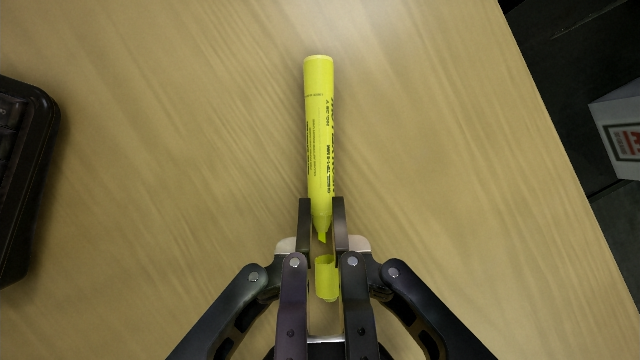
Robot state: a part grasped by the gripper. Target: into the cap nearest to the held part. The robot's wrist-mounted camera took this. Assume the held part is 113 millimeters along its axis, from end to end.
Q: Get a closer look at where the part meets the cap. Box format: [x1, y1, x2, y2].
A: [280, 190, 380, 290]
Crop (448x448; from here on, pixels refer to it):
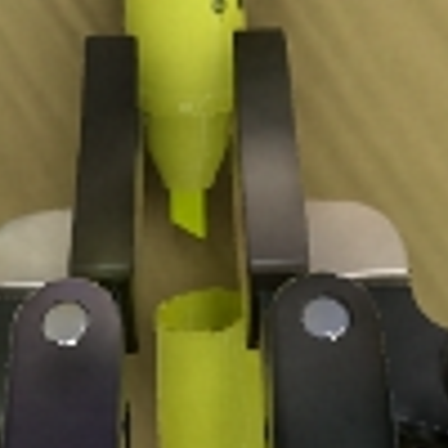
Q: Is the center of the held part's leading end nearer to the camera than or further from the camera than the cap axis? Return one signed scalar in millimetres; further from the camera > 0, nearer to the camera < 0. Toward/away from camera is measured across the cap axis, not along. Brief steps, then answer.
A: Leading end at (195, 235), cap at (204, 310)
Gap along the axis ≈ 12.2 mm
Pushed straight in, it lands at (206, 315)
Its miss has a component of 5.2 px nearer to the camera
Scale that way ≈ 3.01 px/mm
Offset = 5.2 / 3.01 = 1.7 mm
=> -1.7
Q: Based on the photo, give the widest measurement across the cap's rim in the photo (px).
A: 88
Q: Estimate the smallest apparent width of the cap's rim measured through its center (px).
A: 39
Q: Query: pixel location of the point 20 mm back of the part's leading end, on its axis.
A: (193, 100)
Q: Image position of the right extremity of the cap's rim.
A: (248, 304)
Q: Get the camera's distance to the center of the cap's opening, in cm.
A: 17.1 cm
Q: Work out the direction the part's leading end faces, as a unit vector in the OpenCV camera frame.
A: [0.02, 0.99, 0.12]
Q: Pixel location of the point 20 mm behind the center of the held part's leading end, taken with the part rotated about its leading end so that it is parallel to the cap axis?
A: (178, 101)
